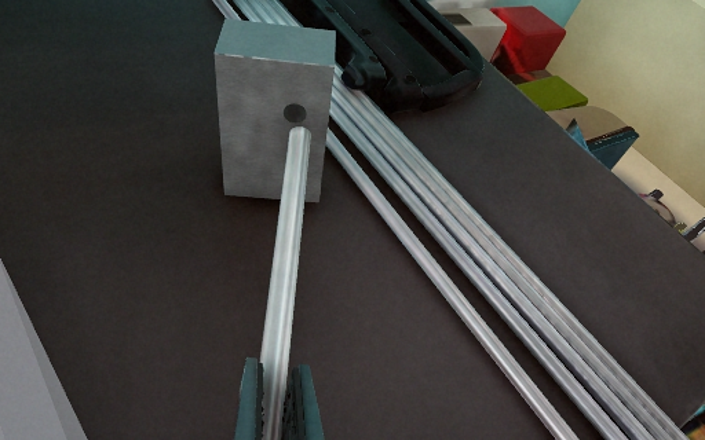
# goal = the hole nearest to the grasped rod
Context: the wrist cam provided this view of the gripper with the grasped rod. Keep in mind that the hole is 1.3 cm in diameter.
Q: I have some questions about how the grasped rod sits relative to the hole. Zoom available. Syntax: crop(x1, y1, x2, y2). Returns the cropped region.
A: crop(230, 70, 370, 210)
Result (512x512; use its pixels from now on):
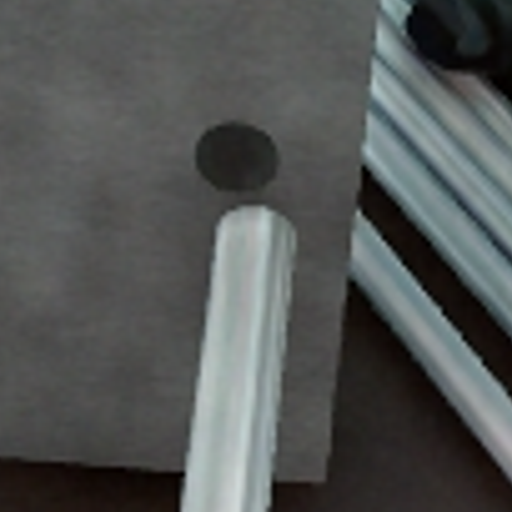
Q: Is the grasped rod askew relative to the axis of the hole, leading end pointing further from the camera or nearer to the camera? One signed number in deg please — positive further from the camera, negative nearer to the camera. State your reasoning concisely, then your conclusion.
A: Leading end at (256, 233)
50 mm back along its center line: (225, 506)
If it were straight, that would be at (234, 473)
The difference has a component of 36.5 px further from the camera
At about 5.29 px/mm, that's 36.5 / 5.29 = 6.9 mm
Its back end leans asin(6.9 / 50) = 8° that way, so its leading end points nearer to the camera
=> -8
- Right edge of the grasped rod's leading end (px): (295, 238)
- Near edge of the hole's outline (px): (240, 122)
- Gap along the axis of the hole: 17.1 mm
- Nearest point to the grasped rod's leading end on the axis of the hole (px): (229, 227)
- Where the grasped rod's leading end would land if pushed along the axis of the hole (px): (262, 164)
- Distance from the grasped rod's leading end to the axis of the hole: 4.1 mm
